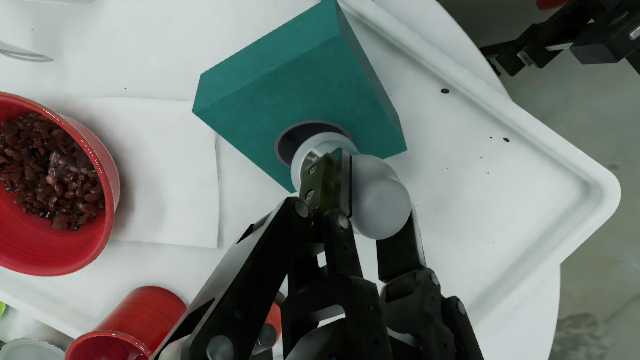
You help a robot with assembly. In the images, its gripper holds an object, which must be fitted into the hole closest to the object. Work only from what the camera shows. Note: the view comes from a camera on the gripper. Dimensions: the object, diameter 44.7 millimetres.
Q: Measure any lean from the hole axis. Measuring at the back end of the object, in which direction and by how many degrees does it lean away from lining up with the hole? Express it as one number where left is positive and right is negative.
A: -20°

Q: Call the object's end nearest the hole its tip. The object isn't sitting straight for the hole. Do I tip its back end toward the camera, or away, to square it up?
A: Away

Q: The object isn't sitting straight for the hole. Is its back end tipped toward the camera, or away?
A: Toward

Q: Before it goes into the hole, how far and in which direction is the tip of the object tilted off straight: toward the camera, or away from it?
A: 34° away from the camera

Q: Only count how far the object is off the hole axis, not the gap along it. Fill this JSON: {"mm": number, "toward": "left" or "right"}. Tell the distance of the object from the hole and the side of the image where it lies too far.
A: {"mm": 6, "toward": "right"}

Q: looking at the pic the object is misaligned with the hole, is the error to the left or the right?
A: to the right

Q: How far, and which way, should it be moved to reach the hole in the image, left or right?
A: 6 mm left
